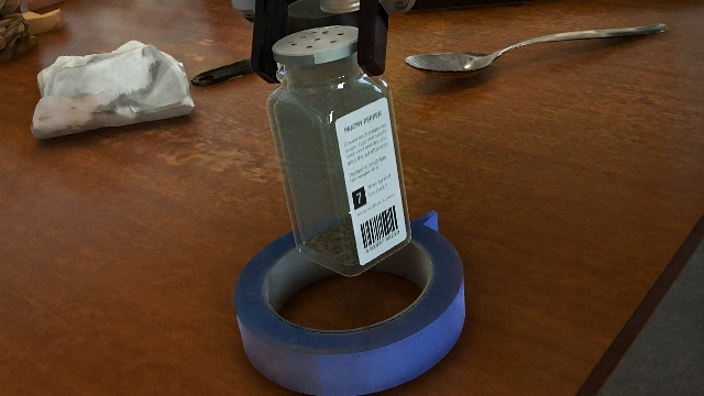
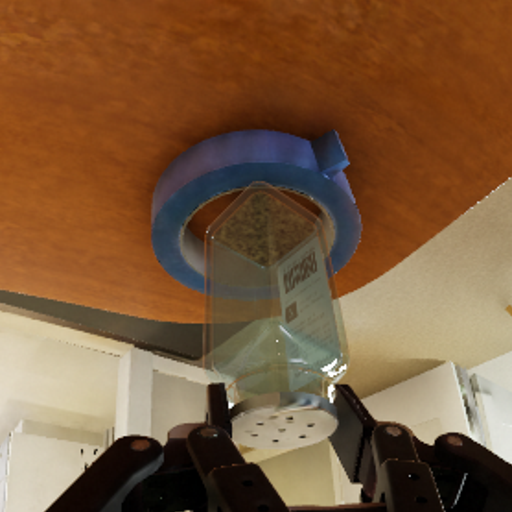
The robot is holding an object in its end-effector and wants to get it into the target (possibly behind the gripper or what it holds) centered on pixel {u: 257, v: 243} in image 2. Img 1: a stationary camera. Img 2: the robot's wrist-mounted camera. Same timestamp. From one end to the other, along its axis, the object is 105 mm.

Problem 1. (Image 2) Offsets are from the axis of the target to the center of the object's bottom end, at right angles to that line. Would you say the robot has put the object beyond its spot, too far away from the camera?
No
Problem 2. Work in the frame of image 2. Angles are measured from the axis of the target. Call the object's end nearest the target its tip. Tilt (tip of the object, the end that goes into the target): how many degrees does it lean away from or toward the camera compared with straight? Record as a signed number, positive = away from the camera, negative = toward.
5°
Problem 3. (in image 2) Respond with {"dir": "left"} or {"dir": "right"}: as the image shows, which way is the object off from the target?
{"dir": "right"}
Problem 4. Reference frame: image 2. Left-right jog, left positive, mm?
3.8 mm
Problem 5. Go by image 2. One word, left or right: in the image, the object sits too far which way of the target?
right
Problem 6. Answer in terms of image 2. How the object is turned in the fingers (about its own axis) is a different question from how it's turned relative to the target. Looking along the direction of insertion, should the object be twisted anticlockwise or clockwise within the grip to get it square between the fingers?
anticlockwise
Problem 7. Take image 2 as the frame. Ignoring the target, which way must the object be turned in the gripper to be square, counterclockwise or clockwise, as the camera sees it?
It must be turned counterclockwise in the gripper.
